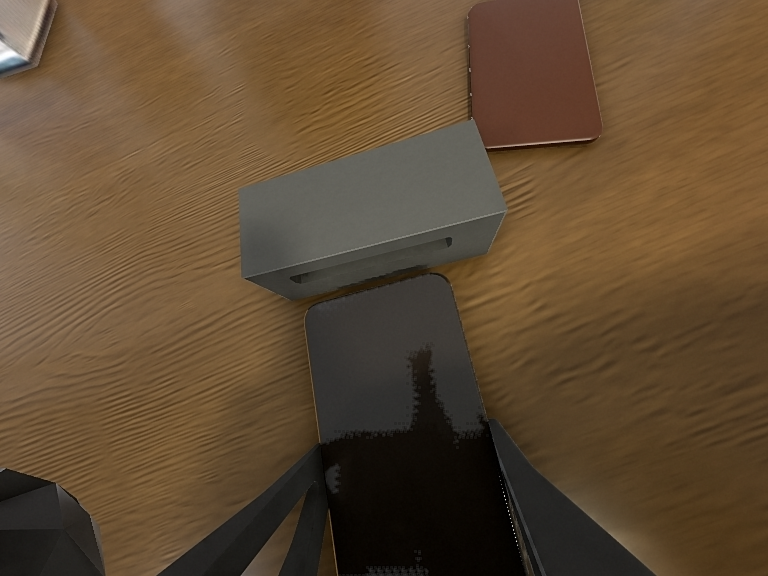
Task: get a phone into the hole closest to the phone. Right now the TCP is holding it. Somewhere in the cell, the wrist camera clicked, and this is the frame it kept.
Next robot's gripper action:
Swing the phone's rear end 4° toward the viewer, pivoting on its leading end. Roll it 7° clockwise, as seen from its rear end. Move the phone 1.6 mm to the right and 8.3 mm toward the viewer. Then slide it straight in.
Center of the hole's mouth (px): [369, 262]
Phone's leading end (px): [371, 289]
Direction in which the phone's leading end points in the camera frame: [-0.20, -0.95, 0.24]
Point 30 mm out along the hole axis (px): [381, 324]
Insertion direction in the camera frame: [-0.19, -0.94, 0.30]
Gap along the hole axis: 10.5 mm
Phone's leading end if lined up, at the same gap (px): [373, 283]
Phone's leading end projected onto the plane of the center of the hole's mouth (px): [367, 269]
